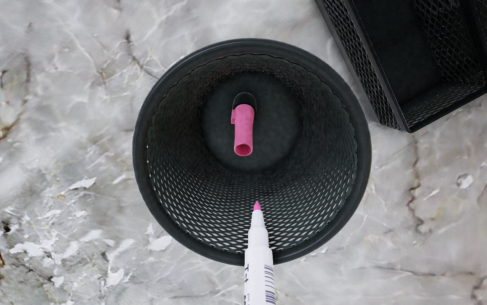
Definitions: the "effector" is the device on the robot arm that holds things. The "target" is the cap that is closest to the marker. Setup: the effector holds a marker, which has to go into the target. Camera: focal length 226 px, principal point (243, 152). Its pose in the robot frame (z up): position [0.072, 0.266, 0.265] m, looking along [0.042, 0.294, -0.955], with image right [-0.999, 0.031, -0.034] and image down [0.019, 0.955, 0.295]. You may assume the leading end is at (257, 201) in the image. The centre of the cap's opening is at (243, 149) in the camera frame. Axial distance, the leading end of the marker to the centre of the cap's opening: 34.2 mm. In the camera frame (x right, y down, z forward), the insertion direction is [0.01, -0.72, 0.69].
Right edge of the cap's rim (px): (251, 149)
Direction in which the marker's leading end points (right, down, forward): [0.02, -0.66, 0.75]
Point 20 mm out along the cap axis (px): (242, 177)
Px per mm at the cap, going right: 1.7
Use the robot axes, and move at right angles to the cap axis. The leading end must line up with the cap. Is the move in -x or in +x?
+x
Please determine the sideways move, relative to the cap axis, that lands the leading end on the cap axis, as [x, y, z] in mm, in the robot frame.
[7.1, -0.1, 0.0]
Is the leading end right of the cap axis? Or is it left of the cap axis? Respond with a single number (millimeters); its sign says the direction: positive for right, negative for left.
7.1
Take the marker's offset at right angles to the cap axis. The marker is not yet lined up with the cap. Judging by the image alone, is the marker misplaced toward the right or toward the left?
Toward the right
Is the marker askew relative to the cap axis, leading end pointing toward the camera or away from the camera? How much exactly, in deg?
Away, 4.7°
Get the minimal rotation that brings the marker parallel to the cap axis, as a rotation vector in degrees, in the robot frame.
[-5, 0, 0]
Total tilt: 4.7°
